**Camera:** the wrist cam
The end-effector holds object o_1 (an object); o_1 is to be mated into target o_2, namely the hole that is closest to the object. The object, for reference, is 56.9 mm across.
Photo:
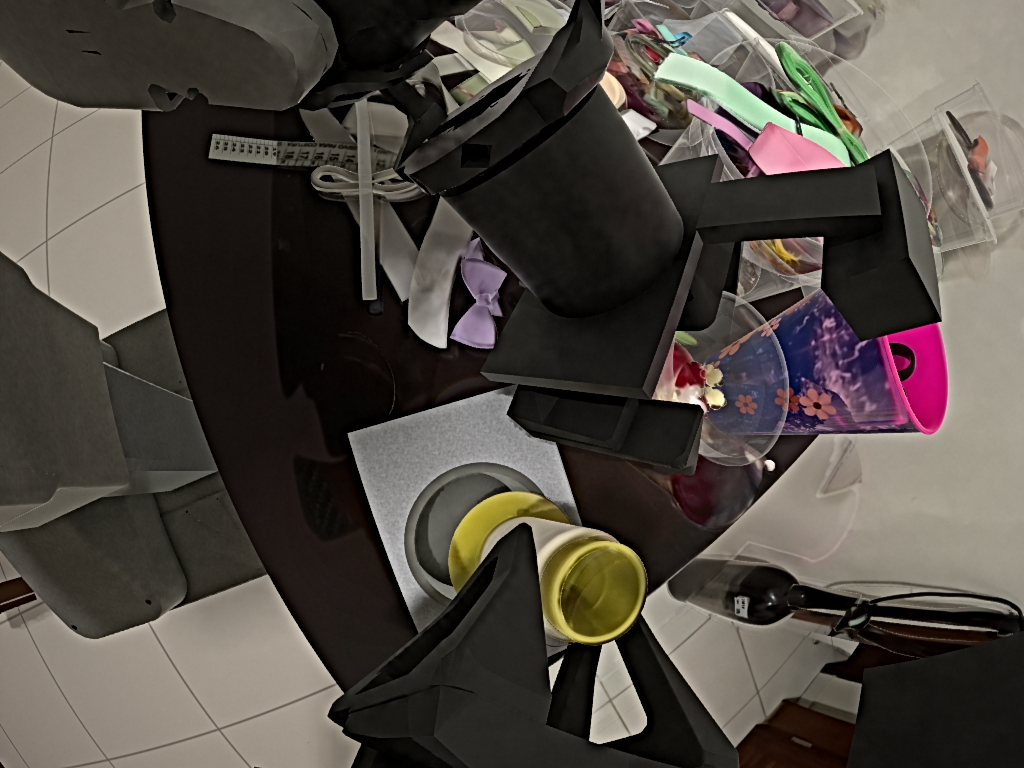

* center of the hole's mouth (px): [483, 540]
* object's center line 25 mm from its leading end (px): [540, 568]

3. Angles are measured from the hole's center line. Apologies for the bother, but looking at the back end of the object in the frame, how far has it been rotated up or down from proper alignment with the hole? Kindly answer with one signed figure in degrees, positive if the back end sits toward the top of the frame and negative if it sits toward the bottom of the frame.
+3°
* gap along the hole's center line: 10.0 mm
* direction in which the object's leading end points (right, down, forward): [-0.33, 0.23, 0.92]
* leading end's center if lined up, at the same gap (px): [489, 544]
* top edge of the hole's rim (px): [483, 472]
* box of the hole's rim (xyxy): [414, 472, 547, 605]
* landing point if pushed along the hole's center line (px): [509, 554]

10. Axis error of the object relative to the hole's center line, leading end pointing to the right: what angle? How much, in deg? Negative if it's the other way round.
-2

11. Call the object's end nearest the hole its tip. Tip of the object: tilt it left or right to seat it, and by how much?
Right by 2°

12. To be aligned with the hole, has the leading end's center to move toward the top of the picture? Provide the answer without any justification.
yes
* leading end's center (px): [516, 559]
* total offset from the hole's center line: 13.3 mm
